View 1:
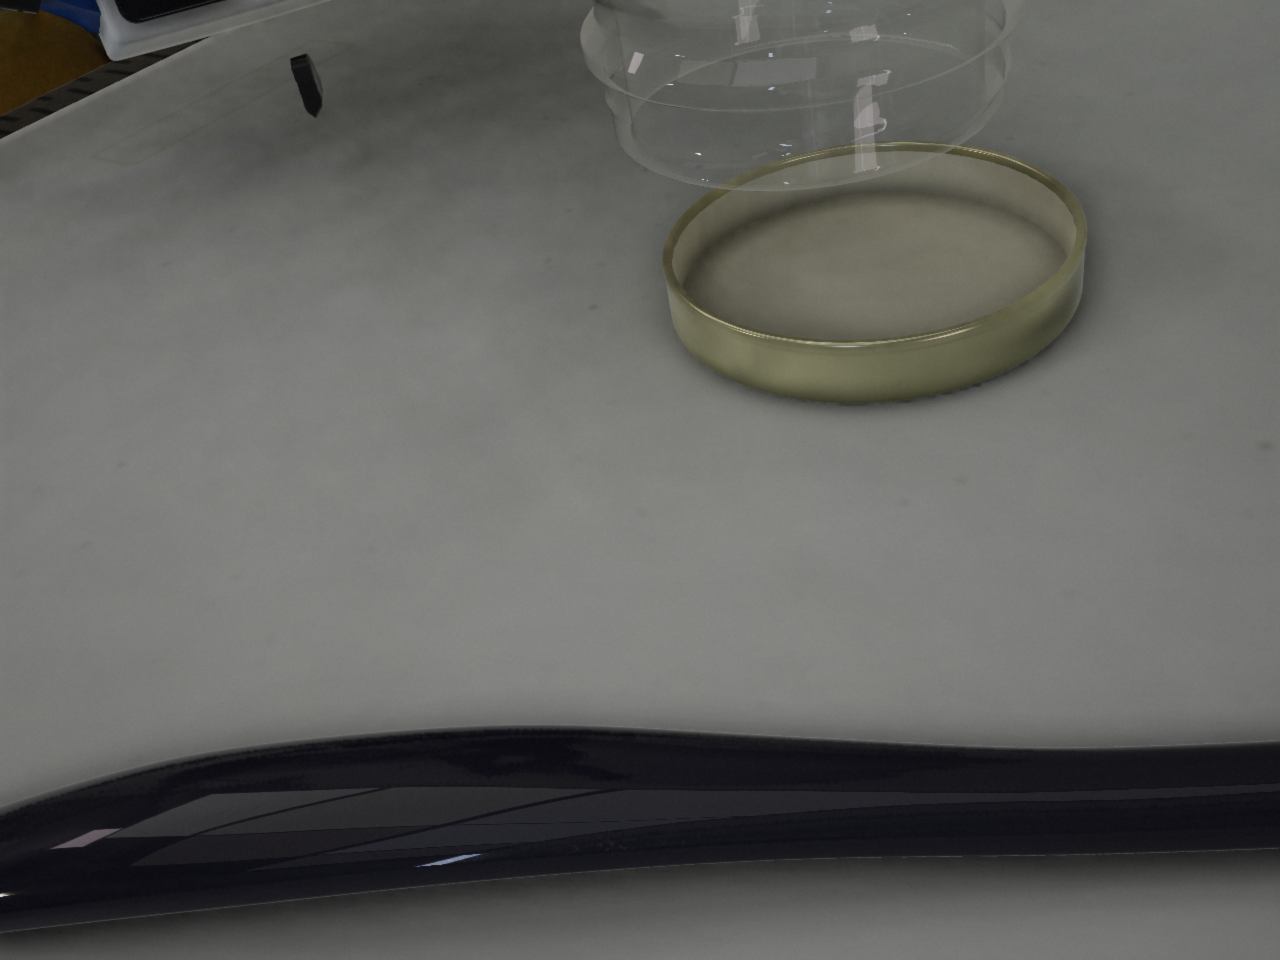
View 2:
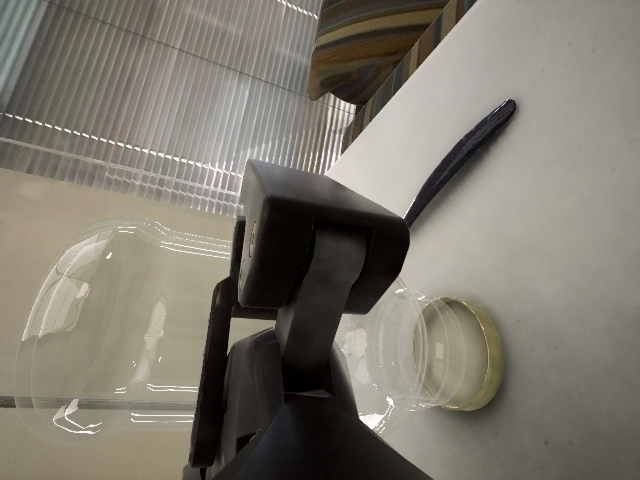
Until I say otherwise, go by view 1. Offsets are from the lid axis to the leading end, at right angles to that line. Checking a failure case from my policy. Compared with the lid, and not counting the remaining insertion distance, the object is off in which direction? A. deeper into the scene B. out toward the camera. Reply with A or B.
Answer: A
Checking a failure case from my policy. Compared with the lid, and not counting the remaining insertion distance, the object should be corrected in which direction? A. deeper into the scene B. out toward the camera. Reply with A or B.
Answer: B
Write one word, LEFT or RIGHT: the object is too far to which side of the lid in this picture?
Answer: LEFT
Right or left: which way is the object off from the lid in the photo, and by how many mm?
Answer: Left, 8 mm
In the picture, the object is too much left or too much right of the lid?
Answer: Too much left
